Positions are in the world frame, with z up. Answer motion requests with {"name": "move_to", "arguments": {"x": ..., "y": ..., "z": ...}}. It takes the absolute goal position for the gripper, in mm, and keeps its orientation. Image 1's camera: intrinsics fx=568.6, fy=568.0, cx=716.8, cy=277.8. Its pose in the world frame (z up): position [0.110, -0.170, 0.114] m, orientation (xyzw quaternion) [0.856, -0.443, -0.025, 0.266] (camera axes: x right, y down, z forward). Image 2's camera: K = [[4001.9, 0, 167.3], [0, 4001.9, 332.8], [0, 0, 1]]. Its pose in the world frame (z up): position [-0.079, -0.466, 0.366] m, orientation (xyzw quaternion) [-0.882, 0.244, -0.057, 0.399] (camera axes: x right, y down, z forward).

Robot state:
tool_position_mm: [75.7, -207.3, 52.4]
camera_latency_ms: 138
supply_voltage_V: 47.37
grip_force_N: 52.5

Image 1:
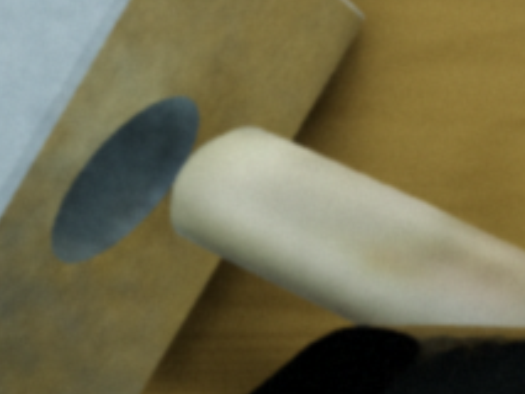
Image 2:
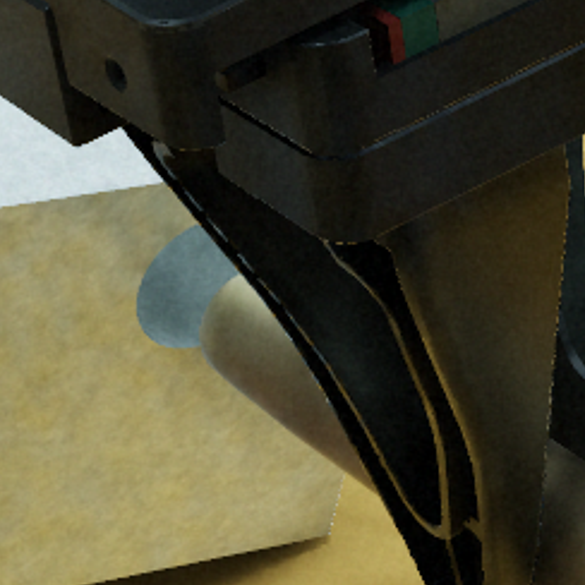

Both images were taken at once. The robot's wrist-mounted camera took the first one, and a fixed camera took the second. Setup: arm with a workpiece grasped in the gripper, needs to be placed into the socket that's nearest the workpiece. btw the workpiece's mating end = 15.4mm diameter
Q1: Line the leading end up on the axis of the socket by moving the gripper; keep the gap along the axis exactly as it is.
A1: {"name": "move_to", "arguments": {"x": 73.9, "y": -207.3, "z": 55.9}}
